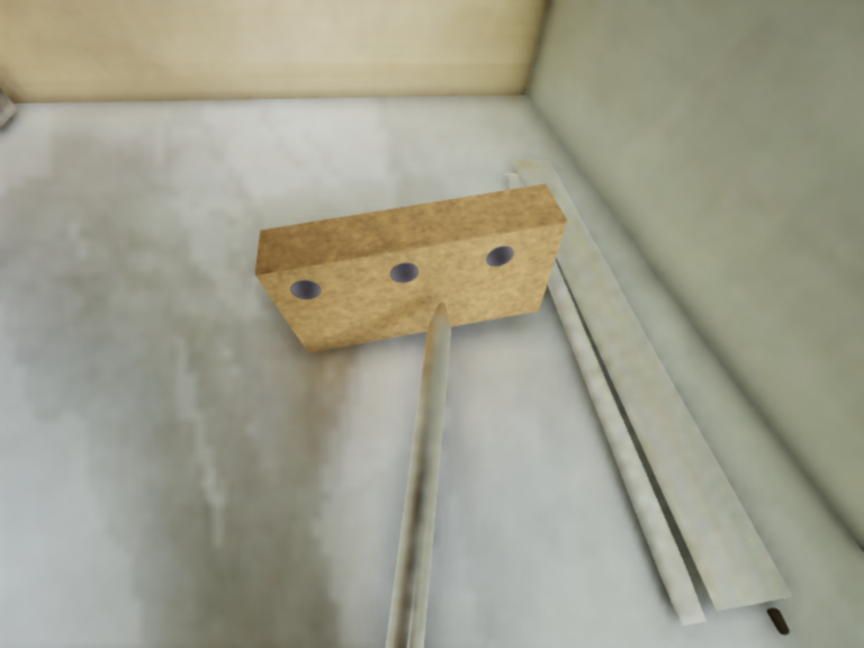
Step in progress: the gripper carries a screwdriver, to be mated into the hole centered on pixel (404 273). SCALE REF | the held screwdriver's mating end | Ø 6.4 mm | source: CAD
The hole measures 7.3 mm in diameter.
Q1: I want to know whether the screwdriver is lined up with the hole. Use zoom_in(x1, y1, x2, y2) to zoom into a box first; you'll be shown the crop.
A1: zoom_in(330, 230, 520, 420)
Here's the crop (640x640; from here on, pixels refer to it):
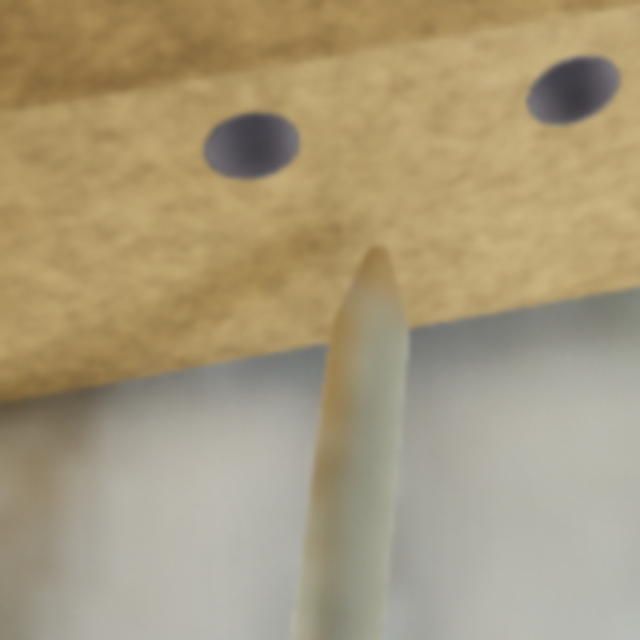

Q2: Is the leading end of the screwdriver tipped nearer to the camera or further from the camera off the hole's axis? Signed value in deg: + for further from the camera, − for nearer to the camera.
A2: 3

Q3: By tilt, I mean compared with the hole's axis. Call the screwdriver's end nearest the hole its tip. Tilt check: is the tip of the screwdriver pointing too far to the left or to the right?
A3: right

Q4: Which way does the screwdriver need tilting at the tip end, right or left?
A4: Left

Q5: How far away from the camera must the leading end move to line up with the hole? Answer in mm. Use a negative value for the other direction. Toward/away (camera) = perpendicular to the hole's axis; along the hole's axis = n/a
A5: -9

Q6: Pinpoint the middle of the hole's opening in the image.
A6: (252, 147)

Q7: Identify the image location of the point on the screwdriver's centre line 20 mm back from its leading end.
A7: (357, 459)

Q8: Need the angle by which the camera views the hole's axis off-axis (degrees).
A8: 48

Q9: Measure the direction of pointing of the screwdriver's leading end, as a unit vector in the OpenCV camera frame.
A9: [0.10, -0.81, 0.58]

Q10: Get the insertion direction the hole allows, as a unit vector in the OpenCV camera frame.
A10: [-0.18, -0.81, 0.56]

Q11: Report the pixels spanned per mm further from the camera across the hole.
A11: 8.3

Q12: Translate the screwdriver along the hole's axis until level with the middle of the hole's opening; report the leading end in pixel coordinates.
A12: (363, 193)

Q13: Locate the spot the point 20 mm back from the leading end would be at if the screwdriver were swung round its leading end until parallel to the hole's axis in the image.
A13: (429, 458)
